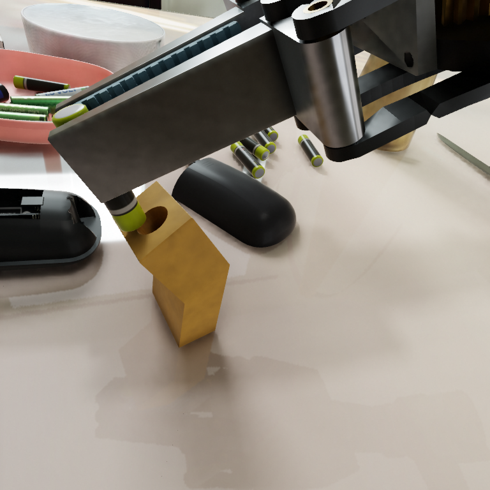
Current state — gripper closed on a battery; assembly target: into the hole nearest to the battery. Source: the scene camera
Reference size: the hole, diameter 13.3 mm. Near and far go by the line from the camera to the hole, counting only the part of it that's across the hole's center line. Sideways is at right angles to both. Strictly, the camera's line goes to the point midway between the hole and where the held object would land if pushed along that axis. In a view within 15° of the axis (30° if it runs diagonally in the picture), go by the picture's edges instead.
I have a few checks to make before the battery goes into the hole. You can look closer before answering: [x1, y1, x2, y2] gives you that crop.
[90, 180, 200, 290]
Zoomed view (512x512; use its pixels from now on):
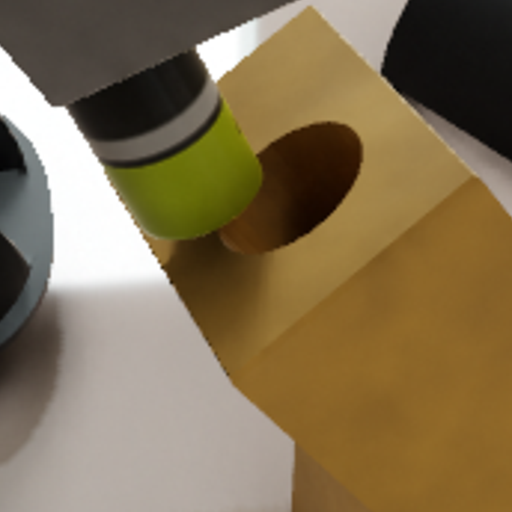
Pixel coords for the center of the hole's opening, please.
[289, 186]
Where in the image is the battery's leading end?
[208, 209]
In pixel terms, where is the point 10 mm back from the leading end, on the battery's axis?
[151, 111]
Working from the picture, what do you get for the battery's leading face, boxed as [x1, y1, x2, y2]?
[147, 166, 269, 254]
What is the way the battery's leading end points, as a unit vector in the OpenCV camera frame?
[0.23, 0.69, 0.69]
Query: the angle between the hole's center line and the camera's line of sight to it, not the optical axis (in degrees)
57 degrees
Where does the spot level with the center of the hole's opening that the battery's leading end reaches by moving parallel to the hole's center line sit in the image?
[216, 217]
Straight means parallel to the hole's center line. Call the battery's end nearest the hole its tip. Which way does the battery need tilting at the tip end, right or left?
Right
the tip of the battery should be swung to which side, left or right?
right
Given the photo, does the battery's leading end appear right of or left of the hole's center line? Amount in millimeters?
Left, 5.7 mm
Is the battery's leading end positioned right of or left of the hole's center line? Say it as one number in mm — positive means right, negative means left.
-5.7
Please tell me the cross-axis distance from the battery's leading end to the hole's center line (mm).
6.8 mm
